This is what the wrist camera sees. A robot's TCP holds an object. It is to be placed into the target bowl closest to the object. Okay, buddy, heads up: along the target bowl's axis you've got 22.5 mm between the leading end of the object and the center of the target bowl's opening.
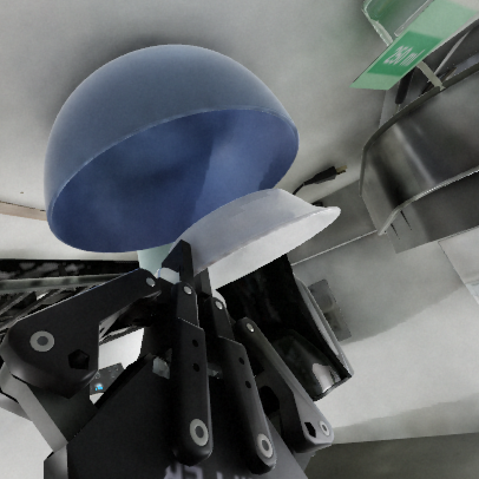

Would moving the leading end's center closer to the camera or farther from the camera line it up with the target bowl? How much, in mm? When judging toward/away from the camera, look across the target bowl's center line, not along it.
closer, 21.3 mm
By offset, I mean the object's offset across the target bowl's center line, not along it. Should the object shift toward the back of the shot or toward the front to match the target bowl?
Toward the front
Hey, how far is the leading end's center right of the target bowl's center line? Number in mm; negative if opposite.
24.8
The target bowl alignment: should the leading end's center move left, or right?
left
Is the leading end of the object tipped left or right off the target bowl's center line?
left
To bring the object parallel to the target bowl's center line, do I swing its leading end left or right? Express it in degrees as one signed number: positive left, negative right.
-6
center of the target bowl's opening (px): [179, 203]
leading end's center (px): [225, 226]
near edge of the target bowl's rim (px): [135, 130]
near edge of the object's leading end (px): [221, 204]
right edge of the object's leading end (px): [282, 196]
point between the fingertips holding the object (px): [182, 257]
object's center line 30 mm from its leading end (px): [244, 261]
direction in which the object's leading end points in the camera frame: [-0.43, -0.87, 0.25]
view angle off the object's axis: 74°
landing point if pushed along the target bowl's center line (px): [214, 200]
